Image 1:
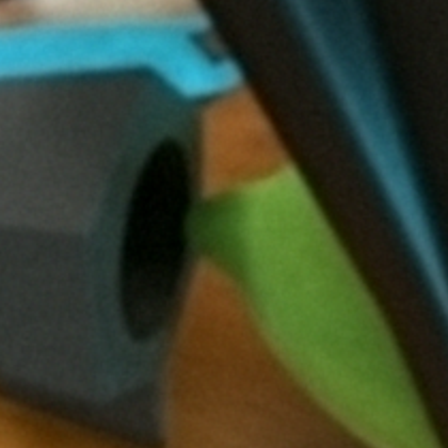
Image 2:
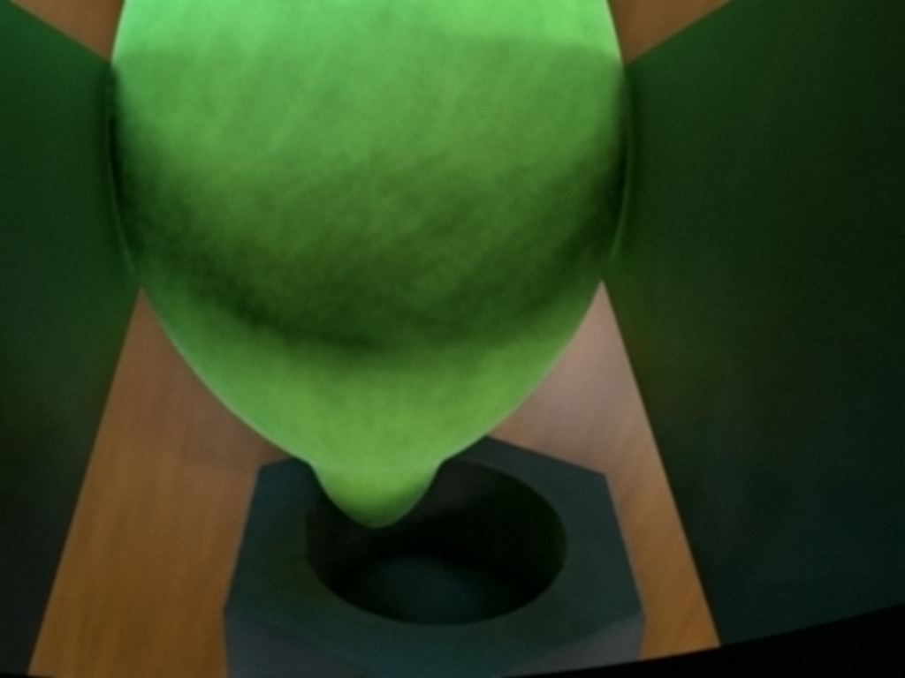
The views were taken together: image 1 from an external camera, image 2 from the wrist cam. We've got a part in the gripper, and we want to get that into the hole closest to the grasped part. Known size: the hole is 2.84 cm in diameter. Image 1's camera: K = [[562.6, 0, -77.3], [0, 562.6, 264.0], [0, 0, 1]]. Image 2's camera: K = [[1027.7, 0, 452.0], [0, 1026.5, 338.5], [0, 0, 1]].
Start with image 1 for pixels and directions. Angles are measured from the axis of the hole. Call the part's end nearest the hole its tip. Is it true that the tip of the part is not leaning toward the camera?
No

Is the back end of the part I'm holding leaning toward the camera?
No.

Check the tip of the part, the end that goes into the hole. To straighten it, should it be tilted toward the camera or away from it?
Away from it

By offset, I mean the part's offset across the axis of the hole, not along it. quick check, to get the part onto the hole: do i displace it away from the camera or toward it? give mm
toward the camera, 5 mm

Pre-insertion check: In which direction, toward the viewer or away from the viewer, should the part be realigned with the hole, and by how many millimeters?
Toward the viewer, 5 mm

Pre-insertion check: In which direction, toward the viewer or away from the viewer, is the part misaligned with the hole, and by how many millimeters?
Away from the viewer, 5 mm

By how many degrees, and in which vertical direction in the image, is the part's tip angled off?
7° up

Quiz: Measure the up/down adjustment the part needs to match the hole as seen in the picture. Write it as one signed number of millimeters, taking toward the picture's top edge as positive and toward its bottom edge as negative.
-4 mm

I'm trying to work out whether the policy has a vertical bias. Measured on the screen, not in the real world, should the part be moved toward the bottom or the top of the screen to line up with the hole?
Bottom
